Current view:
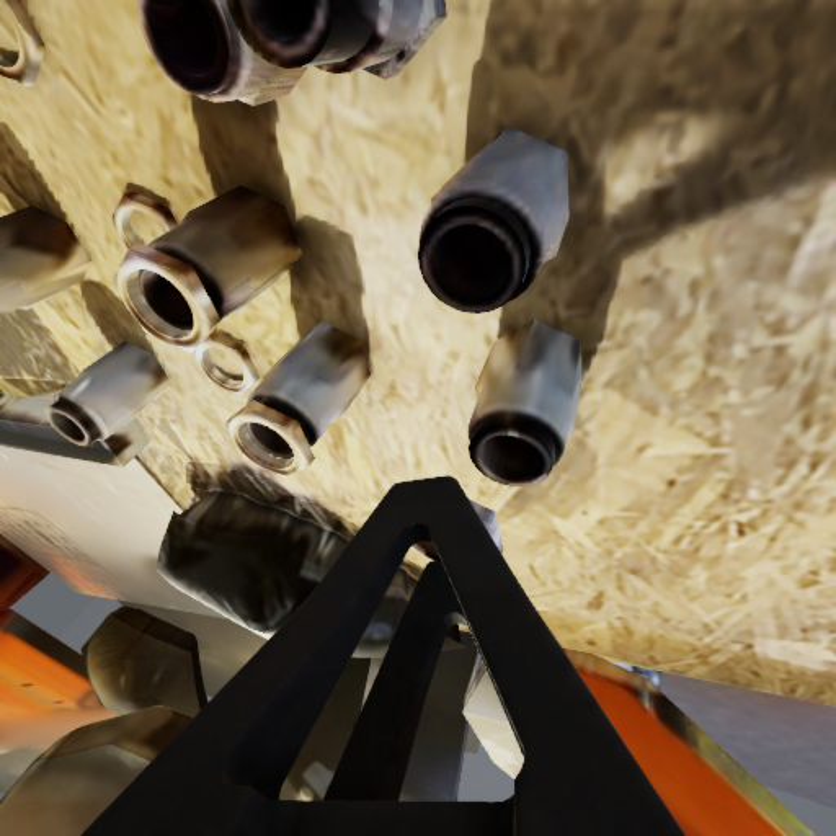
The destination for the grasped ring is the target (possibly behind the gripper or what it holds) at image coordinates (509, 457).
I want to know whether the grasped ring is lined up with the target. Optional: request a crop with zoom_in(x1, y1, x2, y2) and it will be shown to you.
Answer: zoom_in(370, 320, 650, 600)
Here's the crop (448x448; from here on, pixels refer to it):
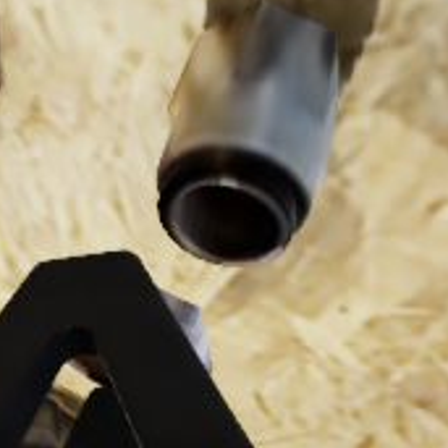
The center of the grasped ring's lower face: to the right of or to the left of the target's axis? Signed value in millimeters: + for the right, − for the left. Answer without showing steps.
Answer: -9
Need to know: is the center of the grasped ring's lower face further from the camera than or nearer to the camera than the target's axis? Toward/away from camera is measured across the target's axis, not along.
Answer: Further
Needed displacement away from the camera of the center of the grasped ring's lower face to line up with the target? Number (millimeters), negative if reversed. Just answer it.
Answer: -10
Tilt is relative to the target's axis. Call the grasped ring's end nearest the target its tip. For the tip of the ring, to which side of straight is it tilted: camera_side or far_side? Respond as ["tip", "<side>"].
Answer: ["tip", "camera_side"]
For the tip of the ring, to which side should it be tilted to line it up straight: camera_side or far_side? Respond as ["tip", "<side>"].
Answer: ["tip", "far_side"]
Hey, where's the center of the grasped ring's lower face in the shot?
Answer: (124, 326)
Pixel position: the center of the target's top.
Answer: (223, 220)
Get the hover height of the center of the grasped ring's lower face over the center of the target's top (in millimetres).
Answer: 18 mm
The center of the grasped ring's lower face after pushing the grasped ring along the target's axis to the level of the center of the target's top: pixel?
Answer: (156, 240)
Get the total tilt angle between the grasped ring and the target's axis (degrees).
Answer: 3 degrees
